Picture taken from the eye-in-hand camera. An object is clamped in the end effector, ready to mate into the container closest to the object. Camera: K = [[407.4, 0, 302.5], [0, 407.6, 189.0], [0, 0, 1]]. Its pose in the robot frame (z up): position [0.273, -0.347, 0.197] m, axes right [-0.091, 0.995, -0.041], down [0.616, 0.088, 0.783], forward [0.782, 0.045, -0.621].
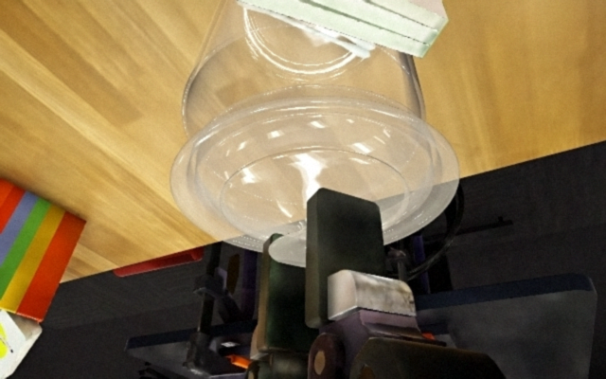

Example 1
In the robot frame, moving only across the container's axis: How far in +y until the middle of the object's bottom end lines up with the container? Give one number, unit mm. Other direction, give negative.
-4.7
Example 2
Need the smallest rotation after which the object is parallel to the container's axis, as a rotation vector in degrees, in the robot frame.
[4, -6, 0]
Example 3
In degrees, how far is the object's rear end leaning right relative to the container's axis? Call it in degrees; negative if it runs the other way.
+3
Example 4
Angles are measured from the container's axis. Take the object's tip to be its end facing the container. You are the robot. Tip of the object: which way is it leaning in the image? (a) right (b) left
b
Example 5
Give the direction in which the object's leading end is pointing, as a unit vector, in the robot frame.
[-0.10, -0.06, -0.99]
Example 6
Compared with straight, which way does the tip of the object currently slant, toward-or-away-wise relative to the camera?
Toward the camera
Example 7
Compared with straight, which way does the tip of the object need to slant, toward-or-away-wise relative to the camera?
Away from the camera
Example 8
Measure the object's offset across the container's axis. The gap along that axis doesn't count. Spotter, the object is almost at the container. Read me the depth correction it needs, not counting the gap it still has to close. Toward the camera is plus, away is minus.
+1.5 mm
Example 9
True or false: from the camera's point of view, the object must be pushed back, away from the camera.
False
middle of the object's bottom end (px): (313, 172)
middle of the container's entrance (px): (302, 135)
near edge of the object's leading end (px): (320, 81)
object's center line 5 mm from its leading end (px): (313, 184)
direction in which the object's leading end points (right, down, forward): [-0.01, -0.84, 0.54]
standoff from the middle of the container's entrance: 17.0 mm
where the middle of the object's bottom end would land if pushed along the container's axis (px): (314, 138)
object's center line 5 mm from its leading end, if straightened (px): (312, 183)
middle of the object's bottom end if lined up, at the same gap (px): (300, 169)
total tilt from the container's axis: 7°
